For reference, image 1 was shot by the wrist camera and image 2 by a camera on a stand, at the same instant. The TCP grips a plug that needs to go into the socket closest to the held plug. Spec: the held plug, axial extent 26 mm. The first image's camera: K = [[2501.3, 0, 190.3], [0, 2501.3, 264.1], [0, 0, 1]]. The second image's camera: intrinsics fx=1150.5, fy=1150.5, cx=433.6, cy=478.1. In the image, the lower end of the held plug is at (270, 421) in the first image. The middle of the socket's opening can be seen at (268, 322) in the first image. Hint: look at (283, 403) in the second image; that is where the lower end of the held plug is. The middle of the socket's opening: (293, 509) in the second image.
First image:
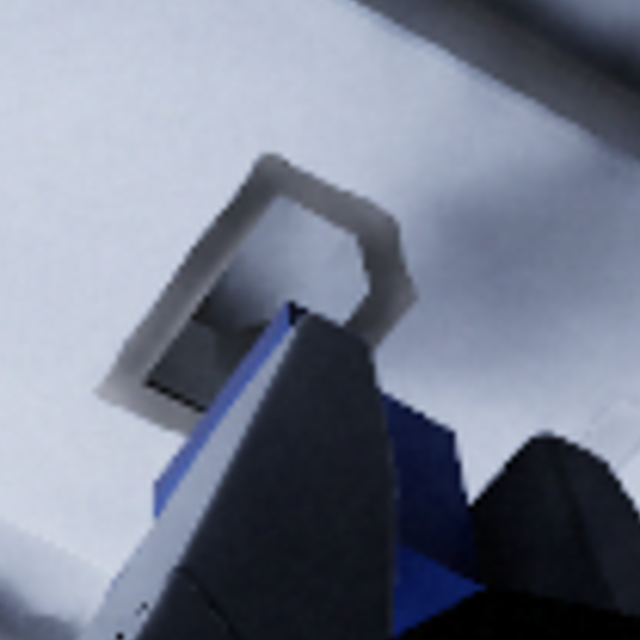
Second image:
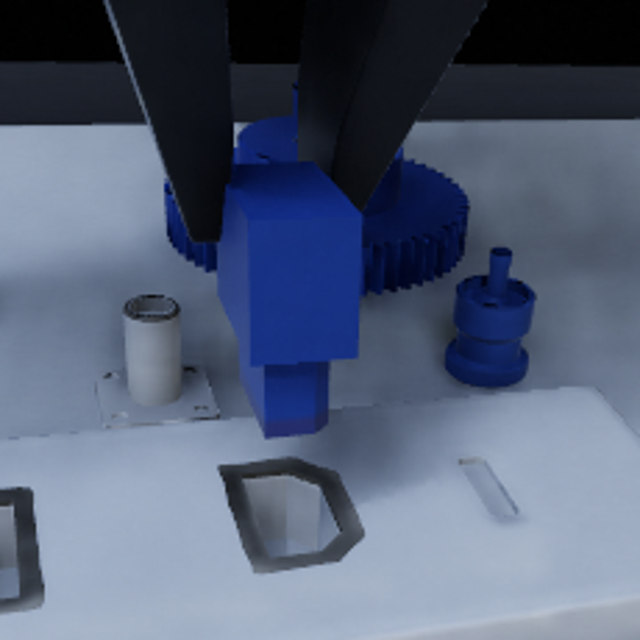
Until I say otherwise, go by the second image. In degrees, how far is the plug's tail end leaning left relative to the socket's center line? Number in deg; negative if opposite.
1
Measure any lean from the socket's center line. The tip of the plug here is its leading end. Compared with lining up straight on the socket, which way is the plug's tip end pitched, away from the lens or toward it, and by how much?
Toward the lens, 4°
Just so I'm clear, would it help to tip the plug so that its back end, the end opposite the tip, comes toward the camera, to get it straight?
Yes
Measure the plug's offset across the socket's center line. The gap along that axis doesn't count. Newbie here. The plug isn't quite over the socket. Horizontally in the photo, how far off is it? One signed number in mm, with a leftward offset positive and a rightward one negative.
+1.5 mm
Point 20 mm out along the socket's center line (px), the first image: (272, 495)
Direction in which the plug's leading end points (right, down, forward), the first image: [-0.01, -0.48, 0.88]
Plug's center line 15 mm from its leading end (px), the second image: (283, 287)
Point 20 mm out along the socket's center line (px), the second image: (297, 371)
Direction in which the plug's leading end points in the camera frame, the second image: [-0.06, 0.86, 0.50]
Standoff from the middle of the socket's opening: 14.8 mm
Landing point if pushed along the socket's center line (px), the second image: (281, 502)
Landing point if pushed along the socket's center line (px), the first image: (267, 298)
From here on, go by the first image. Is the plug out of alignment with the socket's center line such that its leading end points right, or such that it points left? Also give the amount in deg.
2° left
